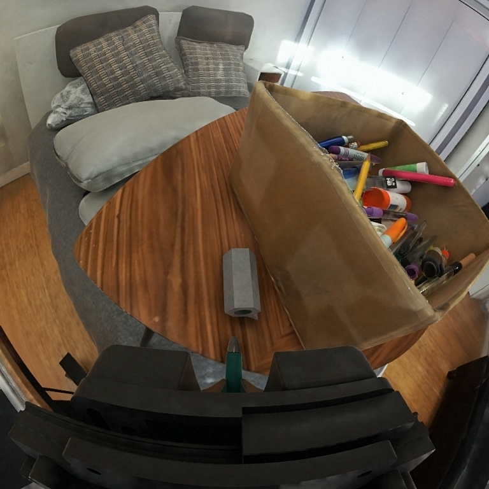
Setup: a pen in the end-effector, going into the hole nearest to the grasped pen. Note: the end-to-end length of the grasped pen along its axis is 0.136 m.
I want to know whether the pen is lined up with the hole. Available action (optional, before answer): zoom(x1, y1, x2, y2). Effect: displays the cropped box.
zoom(160, 300, 290, 430)
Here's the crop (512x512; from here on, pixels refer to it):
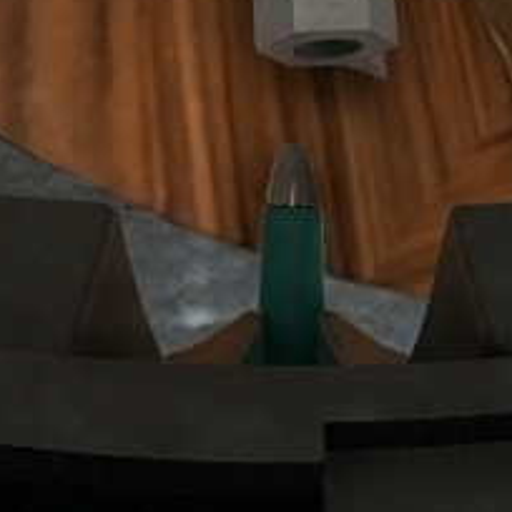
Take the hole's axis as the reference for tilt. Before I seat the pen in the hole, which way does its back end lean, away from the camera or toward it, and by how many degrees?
Away from the camera, by 8.5 degrees.
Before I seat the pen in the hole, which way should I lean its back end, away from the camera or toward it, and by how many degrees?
Toward the camera, by 8.5 degrees.
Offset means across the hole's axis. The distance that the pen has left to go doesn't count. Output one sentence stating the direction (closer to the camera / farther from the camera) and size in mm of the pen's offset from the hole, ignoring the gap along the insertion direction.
The pen is 3 mm farther from the camera.
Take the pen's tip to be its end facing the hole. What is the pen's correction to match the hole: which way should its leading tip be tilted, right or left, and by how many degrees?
Left, 3.9 degrees
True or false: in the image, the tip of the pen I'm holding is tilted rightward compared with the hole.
True
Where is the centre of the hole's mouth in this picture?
(327, 49)
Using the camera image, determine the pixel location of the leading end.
(293, 144)
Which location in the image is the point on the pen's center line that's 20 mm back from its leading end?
(292, 264)
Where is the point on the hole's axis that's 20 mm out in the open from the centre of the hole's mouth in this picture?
(335, 166)
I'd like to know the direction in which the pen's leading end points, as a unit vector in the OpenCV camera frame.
[0.00, -0.91, 0.41]
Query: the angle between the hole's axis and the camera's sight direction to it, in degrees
73.4
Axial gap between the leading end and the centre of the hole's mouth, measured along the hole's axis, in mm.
15 mm
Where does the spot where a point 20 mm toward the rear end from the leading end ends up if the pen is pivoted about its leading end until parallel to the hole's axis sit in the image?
(300, 263)
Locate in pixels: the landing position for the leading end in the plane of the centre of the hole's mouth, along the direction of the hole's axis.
(288, 55)
